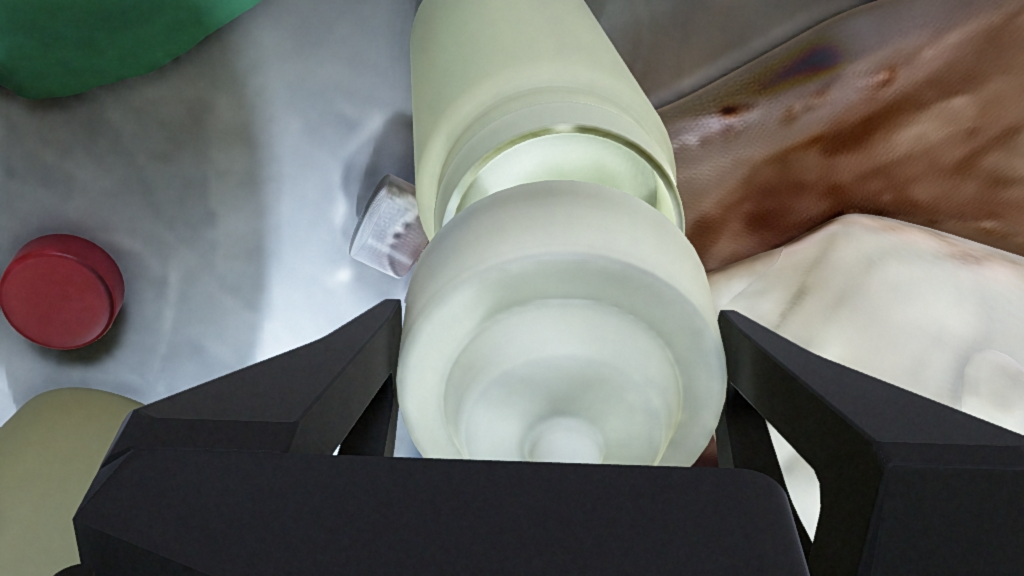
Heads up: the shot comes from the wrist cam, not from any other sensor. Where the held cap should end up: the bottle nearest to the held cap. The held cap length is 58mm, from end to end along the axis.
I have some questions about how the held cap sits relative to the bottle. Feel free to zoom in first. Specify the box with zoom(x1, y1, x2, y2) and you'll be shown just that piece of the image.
zoom(300, 0, 850, 550)
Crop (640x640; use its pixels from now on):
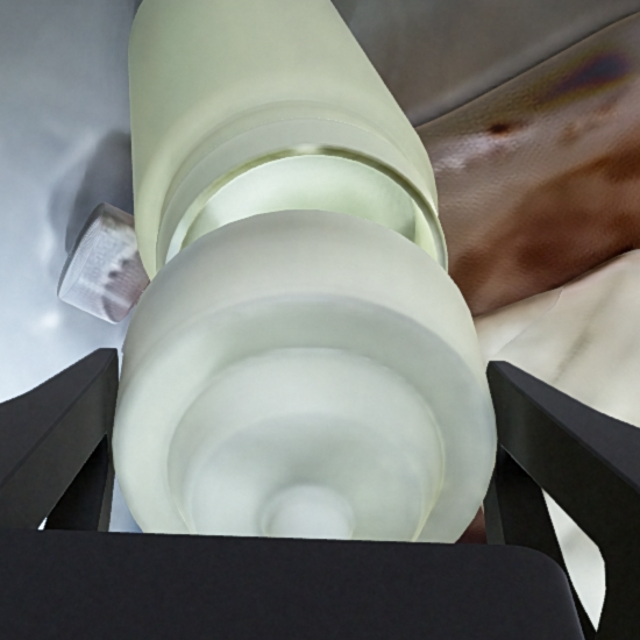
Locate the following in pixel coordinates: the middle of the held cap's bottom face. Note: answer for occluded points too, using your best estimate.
(300, 369)
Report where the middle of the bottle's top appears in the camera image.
(307, 281)
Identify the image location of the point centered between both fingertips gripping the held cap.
(300, 391)
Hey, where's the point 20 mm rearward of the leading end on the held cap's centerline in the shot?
(303, 445)
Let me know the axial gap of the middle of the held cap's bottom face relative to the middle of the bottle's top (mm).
28.6
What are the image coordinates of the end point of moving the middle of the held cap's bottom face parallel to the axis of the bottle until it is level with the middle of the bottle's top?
(278, 289)
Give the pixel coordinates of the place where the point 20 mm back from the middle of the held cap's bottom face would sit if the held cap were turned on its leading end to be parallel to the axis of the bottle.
(318, 438)
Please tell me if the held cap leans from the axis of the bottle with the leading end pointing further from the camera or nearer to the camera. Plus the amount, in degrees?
1° nearer
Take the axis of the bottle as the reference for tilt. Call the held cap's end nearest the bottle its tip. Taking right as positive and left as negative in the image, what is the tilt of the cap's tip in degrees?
7°
